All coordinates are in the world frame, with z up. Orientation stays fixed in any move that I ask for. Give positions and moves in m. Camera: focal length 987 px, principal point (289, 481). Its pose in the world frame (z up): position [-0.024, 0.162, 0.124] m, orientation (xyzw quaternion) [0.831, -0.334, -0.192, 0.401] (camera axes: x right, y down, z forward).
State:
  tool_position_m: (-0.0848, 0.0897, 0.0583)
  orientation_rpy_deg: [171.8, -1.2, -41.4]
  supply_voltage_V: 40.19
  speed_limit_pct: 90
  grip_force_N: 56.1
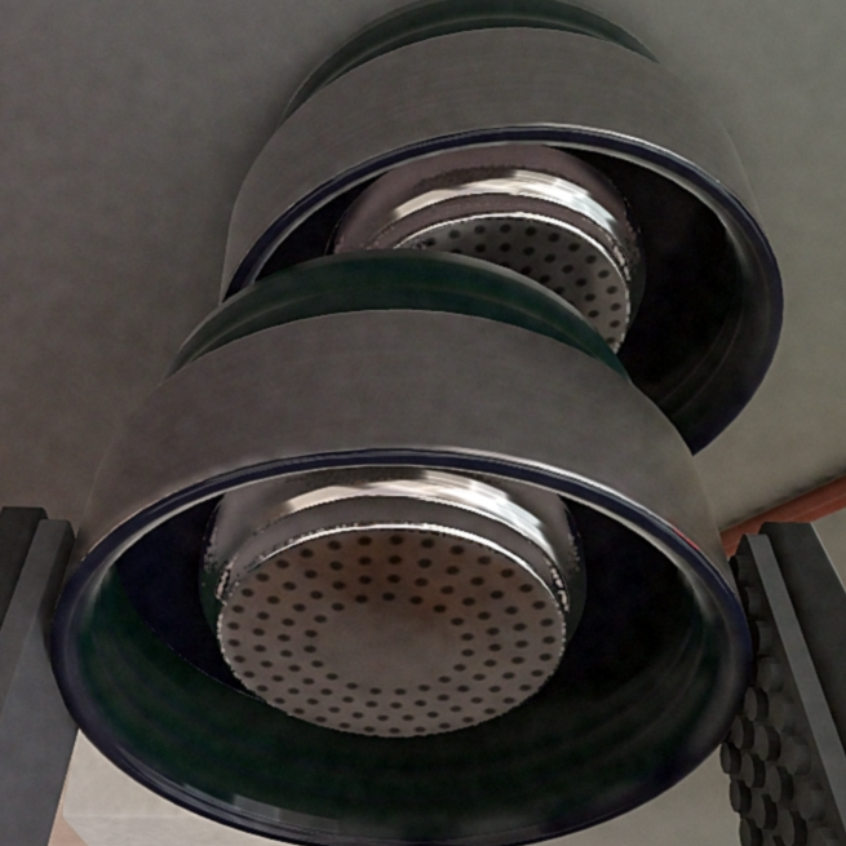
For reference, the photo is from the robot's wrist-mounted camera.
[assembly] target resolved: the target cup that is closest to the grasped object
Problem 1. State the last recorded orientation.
[171.8, -1.2, -41.4]
